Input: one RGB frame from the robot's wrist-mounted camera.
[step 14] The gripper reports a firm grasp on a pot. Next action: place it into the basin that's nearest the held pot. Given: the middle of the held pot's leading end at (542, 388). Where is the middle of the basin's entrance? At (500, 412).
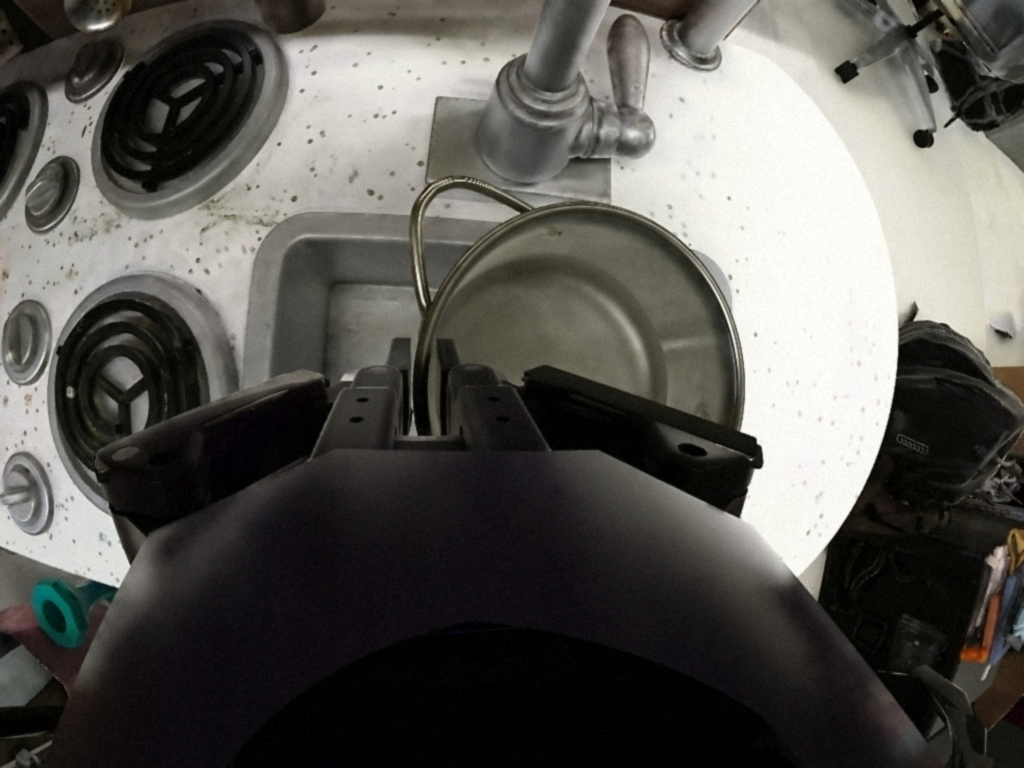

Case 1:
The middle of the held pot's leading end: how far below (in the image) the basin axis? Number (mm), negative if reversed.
-11.6
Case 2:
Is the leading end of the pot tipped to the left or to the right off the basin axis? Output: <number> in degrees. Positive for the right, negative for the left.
-10.2
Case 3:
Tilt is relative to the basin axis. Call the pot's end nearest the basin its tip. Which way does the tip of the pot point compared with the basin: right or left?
Left
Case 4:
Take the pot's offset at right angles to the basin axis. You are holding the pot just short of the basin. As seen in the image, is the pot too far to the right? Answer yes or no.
Yes
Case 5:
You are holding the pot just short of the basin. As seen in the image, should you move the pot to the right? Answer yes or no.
No
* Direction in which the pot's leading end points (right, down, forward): [-0.32, 0.01, 0.95]
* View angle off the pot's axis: 22.4°
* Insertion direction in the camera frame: [-0.15, 0.00, 0.99]
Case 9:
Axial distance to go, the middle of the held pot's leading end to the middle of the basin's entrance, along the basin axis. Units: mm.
Can't tell exactly when looking along the axis: about 3 to 26 mm. A look from the side would settle it.
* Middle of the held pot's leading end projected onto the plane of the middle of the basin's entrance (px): (537, 388)
